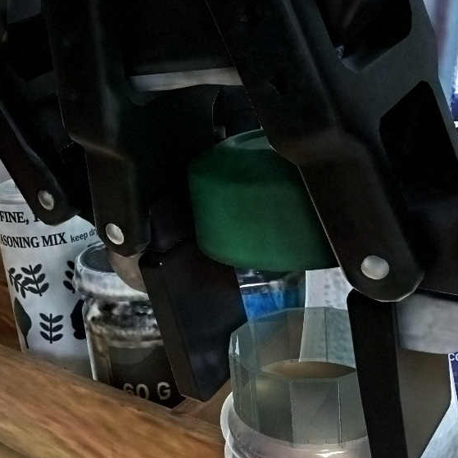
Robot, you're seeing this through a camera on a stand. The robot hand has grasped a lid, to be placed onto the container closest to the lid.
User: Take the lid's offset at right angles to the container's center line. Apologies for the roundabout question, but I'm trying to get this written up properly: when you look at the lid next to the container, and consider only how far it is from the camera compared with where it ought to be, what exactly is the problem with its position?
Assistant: It's too close to the camera
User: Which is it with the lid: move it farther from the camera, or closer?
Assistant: Move it farther from the camera, 2.4 mm.
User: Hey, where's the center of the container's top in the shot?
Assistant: (309, 340)
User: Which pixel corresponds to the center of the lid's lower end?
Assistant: (298, 234)
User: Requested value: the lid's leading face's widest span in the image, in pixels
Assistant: 210 px
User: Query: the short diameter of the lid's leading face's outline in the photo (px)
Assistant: 65 px
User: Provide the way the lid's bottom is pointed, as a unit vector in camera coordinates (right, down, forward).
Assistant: [0.12, 0.94, 0.31]
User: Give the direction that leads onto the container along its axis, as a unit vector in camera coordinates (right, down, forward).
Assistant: [0.12, 0.94, 0.31]
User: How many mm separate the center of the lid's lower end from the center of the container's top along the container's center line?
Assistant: 24.3 mm
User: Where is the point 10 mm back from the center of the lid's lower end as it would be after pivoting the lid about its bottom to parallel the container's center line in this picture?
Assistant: (295, 185)
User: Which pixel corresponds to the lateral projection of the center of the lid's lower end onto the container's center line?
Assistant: (304, 230)
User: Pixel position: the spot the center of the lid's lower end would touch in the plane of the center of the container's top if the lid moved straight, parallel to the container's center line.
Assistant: (304, 346)
